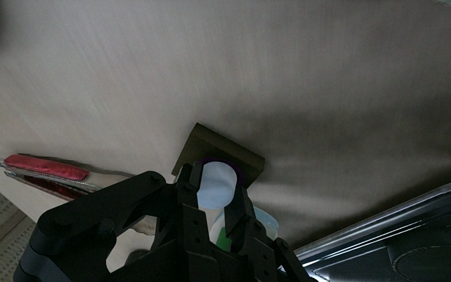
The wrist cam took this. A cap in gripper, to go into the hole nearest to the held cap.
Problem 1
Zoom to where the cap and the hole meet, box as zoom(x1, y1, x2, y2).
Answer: zoom(160, 130, 260, 230)
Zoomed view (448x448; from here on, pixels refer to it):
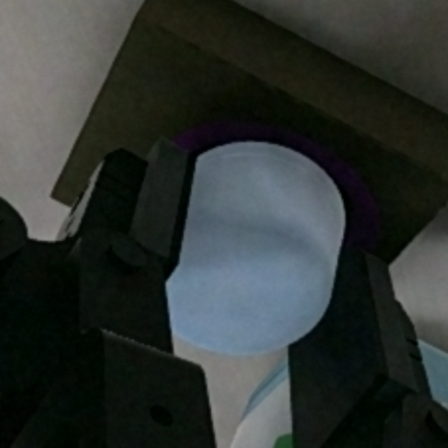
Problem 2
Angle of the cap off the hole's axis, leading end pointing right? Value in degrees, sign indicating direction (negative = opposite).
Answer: -6
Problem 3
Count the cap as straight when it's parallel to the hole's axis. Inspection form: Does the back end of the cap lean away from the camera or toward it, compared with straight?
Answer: The back end leans 12° toward the camera.
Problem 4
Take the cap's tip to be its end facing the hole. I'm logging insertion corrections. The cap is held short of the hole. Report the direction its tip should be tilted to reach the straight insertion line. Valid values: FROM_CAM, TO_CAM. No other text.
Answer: TO_CAM
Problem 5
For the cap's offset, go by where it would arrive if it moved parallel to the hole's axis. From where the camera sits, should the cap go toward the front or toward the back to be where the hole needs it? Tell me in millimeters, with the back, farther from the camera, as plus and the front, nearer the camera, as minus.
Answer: +4.1 mm
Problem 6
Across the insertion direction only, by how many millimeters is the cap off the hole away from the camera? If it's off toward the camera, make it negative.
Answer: -4.1 mm
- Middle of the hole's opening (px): [262, 210]
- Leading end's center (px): [255, 215]
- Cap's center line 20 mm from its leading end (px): [244, 291]
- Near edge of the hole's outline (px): [284, 145]
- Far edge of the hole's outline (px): [243, 267]
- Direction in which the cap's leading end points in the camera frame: [0.06, -0.46, 0.89]
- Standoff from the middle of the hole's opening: 5.3 mm
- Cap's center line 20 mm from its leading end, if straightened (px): [225, 303]
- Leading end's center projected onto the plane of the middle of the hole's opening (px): [262, 194]
